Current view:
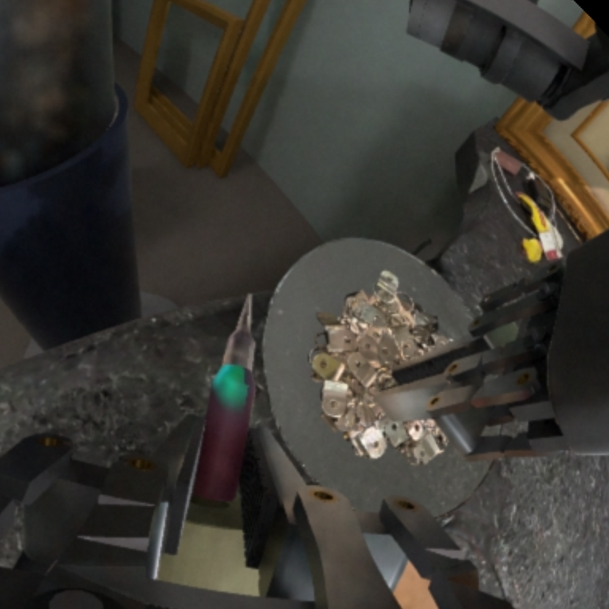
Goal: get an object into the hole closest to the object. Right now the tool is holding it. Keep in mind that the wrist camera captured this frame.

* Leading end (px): [213, 497]
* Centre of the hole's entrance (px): [206, 501]
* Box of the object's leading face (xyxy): [191, 492, 235, 502]
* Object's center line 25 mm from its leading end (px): [225, 433]
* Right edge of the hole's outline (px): [229, 505]
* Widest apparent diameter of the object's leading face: 45 px
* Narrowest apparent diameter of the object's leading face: 5 px
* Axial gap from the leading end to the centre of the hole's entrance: 4.7 mm
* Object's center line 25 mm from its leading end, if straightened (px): [225, 433]
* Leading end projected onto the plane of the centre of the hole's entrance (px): [210, 508]
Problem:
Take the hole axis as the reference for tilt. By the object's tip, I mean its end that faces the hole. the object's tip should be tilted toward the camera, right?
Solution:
no
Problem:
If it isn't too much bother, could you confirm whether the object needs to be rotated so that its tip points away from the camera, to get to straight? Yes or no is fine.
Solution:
Yes
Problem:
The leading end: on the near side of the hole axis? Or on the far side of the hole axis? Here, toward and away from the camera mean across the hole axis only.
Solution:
Near side
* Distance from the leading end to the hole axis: 11.3 mm
